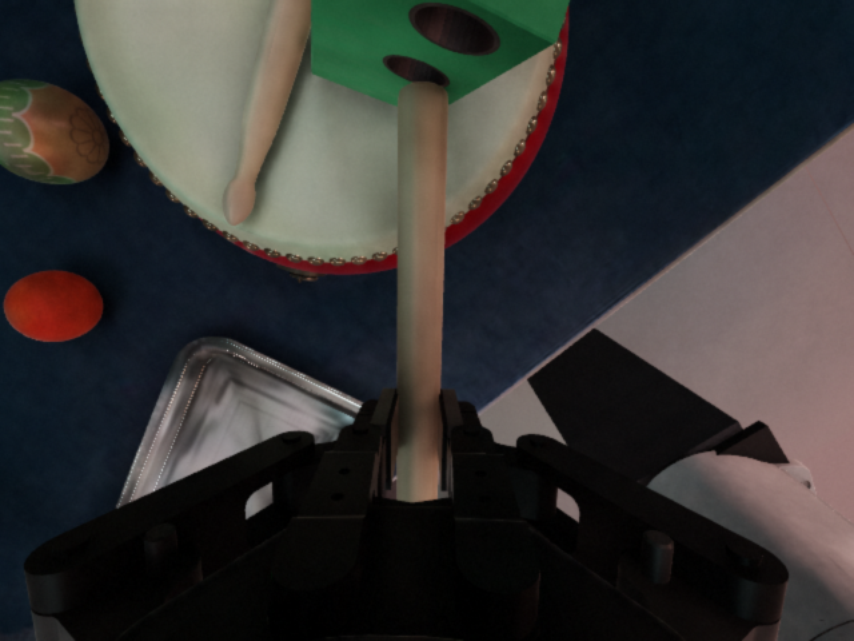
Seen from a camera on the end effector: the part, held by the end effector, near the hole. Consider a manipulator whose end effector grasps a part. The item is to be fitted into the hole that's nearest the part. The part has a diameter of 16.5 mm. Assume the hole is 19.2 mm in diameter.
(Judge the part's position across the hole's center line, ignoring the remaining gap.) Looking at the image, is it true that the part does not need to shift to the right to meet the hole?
Yes
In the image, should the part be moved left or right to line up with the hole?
Left
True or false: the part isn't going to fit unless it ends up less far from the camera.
True
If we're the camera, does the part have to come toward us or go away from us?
toward us
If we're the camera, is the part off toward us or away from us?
away from us
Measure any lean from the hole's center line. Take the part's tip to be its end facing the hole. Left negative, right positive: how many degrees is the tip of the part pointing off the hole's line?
-15°
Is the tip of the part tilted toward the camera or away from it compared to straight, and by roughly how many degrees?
Away from the camera, 3°
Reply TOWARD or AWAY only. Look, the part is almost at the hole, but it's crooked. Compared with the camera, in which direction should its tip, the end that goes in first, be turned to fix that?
TOWARD
